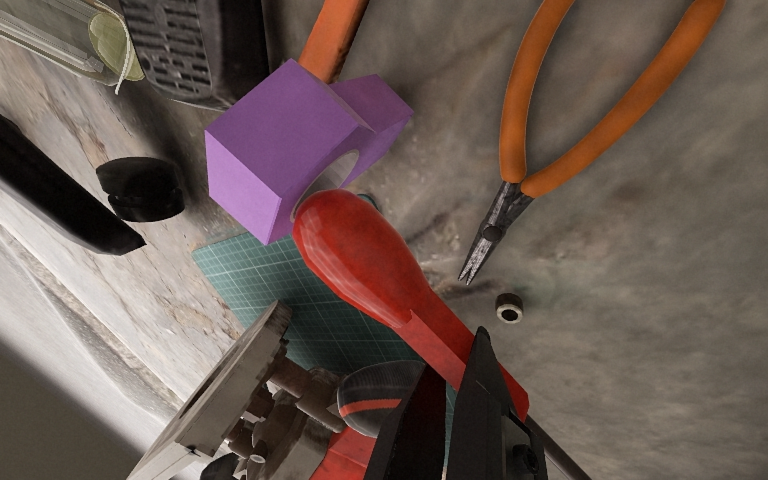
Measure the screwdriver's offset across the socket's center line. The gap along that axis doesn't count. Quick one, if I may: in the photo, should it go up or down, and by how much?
Up, 9.6 mm
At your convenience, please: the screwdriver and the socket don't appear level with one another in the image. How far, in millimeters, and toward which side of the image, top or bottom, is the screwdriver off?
Toward the bottom, 9.6 mm
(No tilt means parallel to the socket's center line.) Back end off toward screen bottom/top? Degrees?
Toward screen bottom, 3°
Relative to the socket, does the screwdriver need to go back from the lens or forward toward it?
Back from the lens, 10.9 mm.
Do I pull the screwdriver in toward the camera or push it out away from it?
Push it out away from the camera, 10.9 mm.
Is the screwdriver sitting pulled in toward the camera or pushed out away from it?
Pulled in toward the camera, 10.9 mm.
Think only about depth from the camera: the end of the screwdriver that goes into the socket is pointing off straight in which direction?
Away from the camera
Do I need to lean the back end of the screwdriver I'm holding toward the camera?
No.
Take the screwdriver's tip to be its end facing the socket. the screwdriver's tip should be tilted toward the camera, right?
yes
